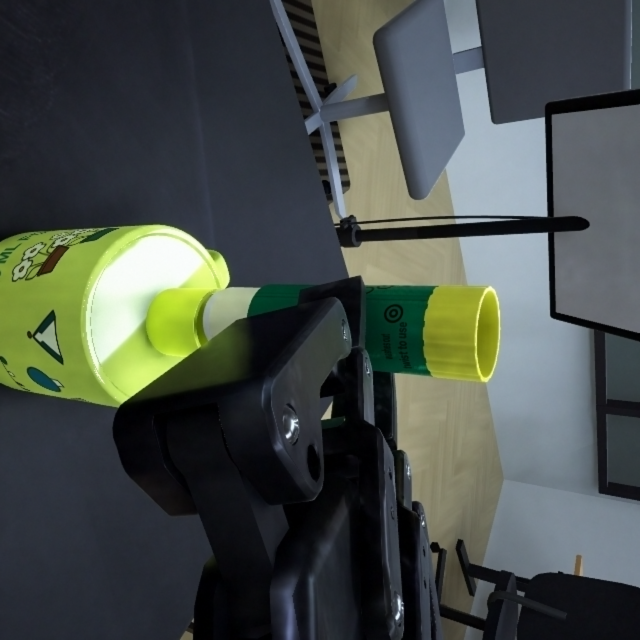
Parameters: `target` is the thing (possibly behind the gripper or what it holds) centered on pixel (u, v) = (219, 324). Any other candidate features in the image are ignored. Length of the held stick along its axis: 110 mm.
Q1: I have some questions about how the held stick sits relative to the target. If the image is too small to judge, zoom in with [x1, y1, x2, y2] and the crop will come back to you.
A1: [120, 220, 410, 510]
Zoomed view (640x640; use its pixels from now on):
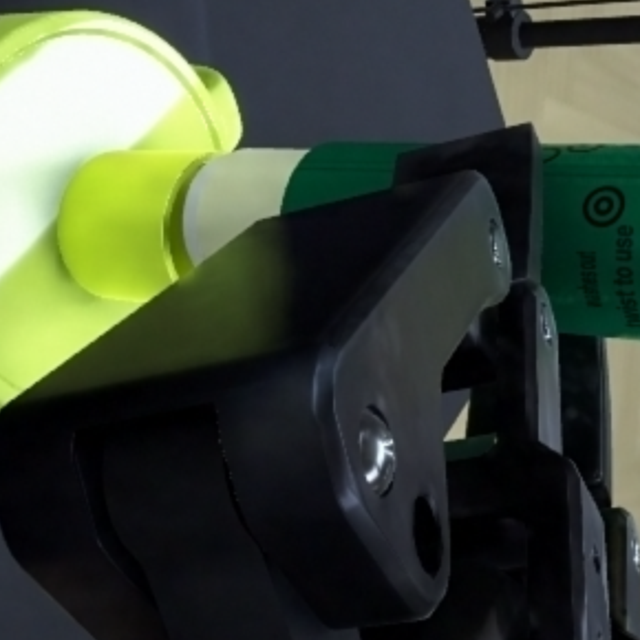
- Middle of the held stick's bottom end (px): (226, 219)
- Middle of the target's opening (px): (220, 230)
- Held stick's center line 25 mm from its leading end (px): (332, 225)
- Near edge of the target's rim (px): (167, 228)
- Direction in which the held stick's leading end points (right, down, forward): [-0.85, -0.04, 0.52]
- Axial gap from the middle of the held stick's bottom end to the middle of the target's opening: 2.9 mm
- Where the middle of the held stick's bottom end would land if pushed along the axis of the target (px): (215, 219)
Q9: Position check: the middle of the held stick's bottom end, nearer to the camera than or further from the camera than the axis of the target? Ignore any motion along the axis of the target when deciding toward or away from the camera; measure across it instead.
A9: Nearer
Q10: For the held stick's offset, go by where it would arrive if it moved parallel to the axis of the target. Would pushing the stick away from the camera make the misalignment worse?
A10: No
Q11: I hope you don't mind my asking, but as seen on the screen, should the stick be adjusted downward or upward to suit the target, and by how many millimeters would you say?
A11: Downward, 2.2 mm
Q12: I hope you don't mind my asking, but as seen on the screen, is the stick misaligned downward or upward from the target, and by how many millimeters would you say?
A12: Upward, 2.2 mm
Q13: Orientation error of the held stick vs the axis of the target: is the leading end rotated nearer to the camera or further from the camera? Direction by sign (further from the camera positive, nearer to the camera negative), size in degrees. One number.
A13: 0
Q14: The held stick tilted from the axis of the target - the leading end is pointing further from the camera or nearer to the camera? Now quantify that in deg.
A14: 0°
